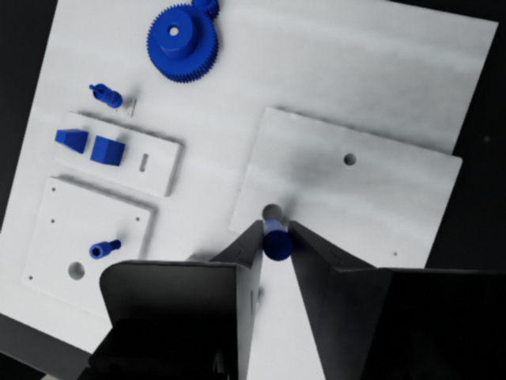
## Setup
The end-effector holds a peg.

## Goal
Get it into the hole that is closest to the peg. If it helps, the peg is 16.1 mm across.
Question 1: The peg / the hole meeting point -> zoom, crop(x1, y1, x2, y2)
crop(220, 180, 320, 280)
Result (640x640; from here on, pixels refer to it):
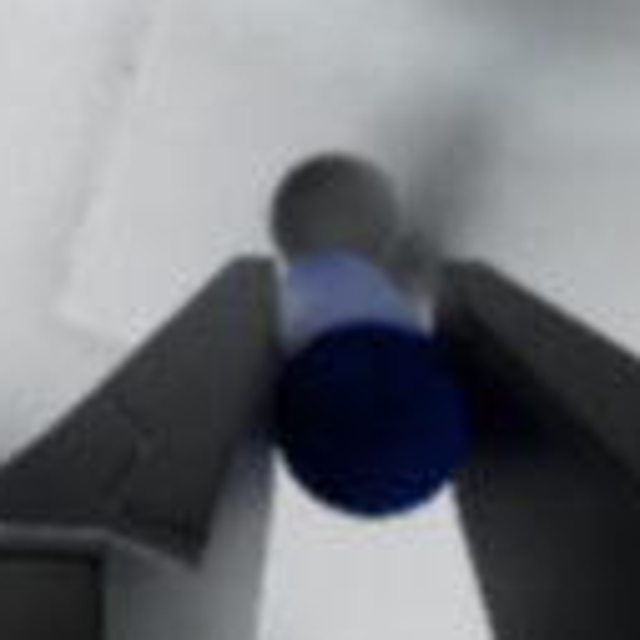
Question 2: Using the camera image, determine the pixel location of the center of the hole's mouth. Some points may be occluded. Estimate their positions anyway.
(336, 220)
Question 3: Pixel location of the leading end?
(332, 315)
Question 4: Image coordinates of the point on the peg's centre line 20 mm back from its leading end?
(344, 347)
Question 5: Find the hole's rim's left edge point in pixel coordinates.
(269, 218)
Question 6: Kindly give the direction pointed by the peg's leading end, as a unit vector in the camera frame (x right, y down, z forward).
[0.04, 0.05, 1.00]
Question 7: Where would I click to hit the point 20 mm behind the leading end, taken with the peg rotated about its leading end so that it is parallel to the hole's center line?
(333, 358)
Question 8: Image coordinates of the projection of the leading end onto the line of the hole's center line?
(336, 221)
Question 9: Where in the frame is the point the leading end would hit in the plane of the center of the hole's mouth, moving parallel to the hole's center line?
(332, 312)
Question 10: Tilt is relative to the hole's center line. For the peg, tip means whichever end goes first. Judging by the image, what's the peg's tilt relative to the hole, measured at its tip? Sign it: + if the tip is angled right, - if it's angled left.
-3°
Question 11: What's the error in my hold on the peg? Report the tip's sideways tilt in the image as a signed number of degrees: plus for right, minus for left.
-3°
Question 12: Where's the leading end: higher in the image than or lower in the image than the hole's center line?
lower
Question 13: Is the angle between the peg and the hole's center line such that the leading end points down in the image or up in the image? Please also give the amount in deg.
4 degrees down
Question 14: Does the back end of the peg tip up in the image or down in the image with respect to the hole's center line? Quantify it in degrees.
4 degrees up
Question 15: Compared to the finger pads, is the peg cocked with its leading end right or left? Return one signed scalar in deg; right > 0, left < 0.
1
